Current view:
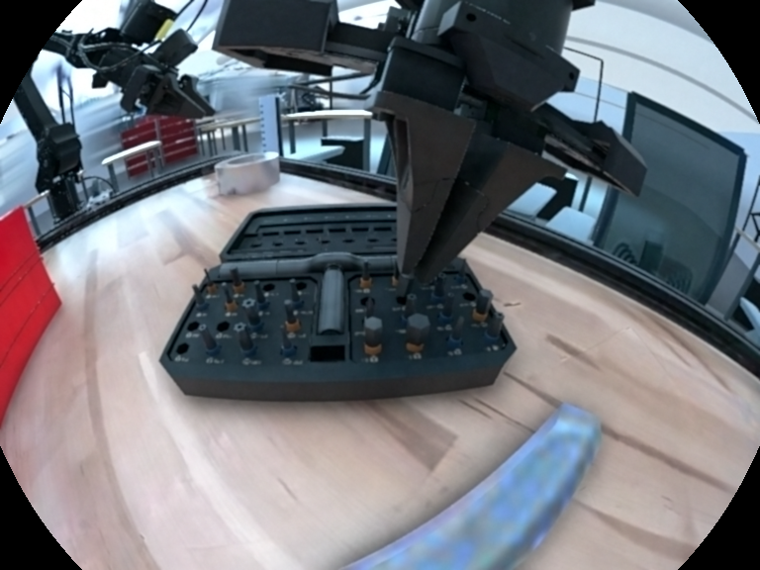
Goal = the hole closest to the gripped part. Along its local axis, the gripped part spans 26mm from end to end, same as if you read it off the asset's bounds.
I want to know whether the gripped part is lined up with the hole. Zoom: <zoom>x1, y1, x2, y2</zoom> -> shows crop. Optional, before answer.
<zoom>340, 260, 440, 360</zoom>
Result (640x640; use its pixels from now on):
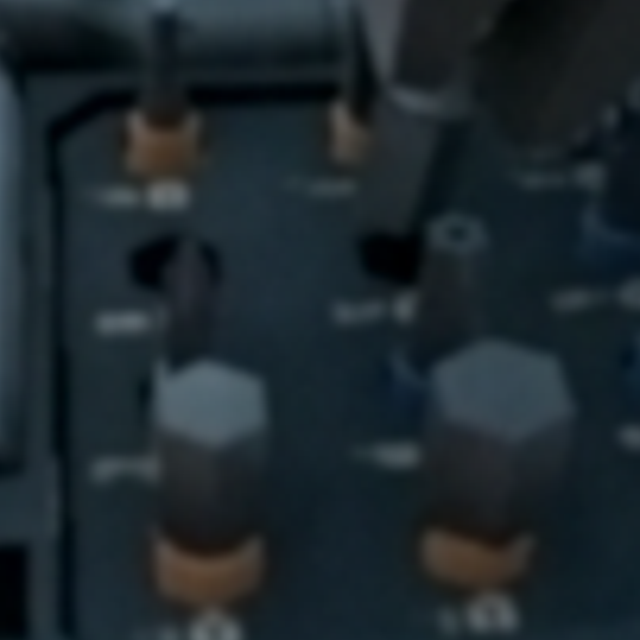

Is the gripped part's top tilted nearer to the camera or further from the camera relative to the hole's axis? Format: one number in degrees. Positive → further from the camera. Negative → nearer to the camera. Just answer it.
16

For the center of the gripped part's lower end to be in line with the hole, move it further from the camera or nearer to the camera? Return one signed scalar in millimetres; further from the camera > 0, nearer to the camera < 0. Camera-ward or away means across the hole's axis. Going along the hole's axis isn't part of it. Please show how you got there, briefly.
Lower end at [392, 219], hole at [403, 254]
Gap along the axis ≈ 5.4 mm
Pushed straight in, it lands at [387, 274]
Its miss has a component of 21.0 px nearer to the camera
Scale that way ≈ 8.21 px/mm
Offset = 21.0 / 8.21 = 2.6 mm
Final answer: 2.6
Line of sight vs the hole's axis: 51°
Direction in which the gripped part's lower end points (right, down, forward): [-0.25, 0.90, 0.36]
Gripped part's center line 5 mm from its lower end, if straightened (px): [397, 166]
